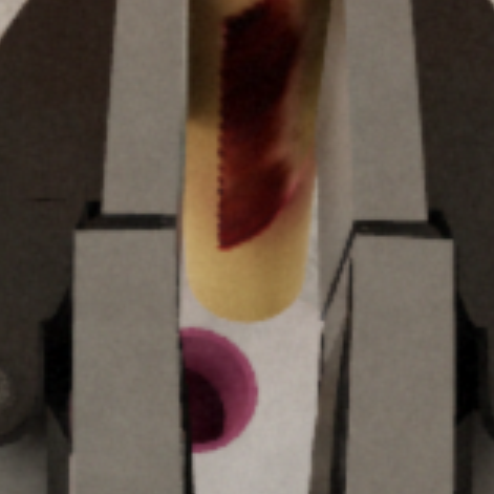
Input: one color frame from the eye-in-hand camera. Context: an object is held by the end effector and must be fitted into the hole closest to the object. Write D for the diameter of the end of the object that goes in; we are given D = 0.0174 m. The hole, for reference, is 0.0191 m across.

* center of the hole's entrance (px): [194, 389]
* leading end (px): [246, 271]
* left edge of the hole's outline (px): [138, 385]
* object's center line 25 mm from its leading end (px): [249, 173]
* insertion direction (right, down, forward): [-0.23, 0.49, 0.84]
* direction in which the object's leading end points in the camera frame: [0.00, 0.61, 0.79]
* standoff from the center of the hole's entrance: 35 mm
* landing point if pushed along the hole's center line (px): [196, 345]
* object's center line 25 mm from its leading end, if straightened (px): [294, 198]
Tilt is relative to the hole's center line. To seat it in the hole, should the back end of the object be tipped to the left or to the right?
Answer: right
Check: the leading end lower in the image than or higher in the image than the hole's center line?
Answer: higher
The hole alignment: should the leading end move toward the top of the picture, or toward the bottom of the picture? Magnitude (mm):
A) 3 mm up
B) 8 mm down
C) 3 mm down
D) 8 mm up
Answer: B
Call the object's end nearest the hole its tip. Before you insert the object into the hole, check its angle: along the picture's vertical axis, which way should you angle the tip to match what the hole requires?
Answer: Up
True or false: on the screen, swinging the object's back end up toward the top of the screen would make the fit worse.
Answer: True
